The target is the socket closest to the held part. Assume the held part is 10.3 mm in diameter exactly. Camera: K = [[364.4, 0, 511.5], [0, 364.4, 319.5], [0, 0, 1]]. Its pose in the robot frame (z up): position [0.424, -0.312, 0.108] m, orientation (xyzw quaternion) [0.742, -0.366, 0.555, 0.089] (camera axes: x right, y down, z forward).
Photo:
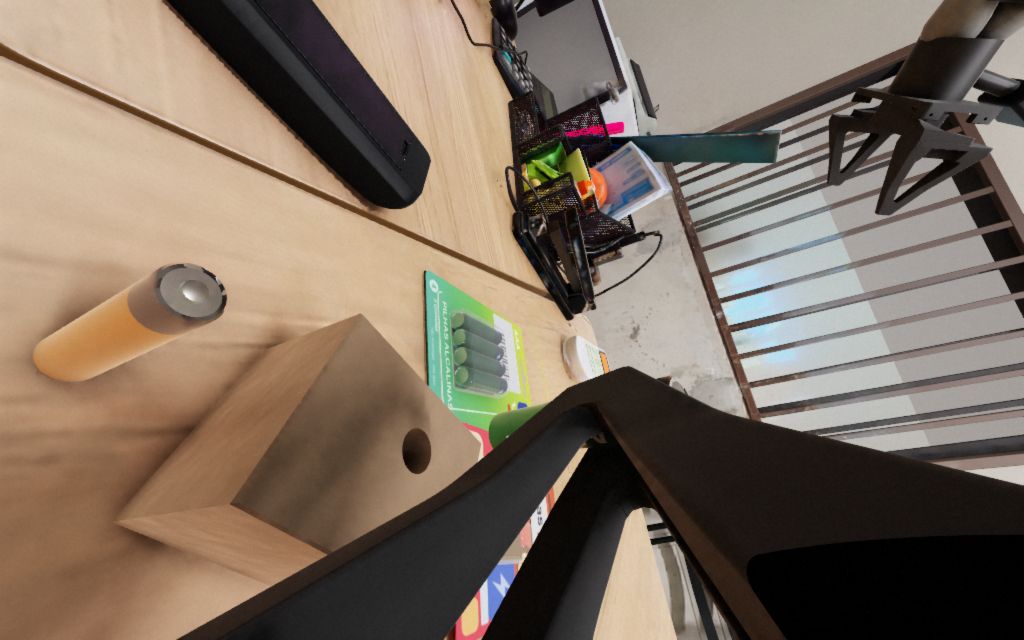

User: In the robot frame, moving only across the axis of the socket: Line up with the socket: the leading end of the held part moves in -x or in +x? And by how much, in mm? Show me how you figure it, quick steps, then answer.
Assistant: Move down in the image ≈ 0.2 mm, along [-0.81, -0.59, 0.00]
Move away from the camera ≈ 0.2 mm, along [0.59, -0.81, 0.00]
x: 0.2 × -0.81 + 0.2 × 0.59 = 0.0 mm
Answer: 0.0 mm
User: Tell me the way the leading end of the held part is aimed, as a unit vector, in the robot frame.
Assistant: [0.19, -0.24, -0.95]
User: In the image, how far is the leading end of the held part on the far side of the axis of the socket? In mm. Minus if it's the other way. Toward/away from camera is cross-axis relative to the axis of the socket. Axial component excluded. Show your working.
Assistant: Leading end at [502, 434], socket at [417, 450]
Gap along the axis ≈ 26.3 mm
Pushed straight in, it lands at [417, 450]
Its miss has a component of 0.4 px toward the camera
Scale that way ≈ 2.47 px/mm
Offset = 0.4 / 2.47 = 0.2 mm
Answer: -0.2
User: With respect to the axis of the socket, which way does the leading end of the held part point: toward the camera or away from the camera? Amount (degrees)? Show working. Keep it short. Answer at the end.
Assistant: If it were straight, the held part would be seen about 63° from end-on
It's seen about 45° from end-on
Its back end leans 63 - 45 = 18° toward the camera, so its leading end points away from the camera
Answer: away, 18°
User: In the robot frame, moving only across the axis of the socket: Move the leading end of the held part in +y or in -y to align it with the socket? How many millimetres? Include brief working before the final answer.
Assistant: Move down in the image ≈ 0.2 mm, along [-0.81, -0.59, 0.00]
Move away from the camera ≈ 0.2 mm, along [0.59, -0.81, 0.00]
y: 0.2 × -0.59 + 0.2 × -0.81 = -0.3 mm
Answer: -y, 0.3 mm
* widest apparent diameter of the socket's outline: 46 px
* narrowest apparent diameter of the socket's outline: 29 px
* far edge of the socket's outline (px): [431, 448]
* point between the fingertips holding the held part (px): [615, 408]
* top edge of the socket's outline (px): [415, 428]
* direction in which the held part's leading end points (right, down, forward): [-0.72, 0.31, 0.62]
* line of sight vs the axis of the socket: 50°
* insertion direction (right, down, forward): [-0.89, 0.27, 0.37]
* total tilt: 18°
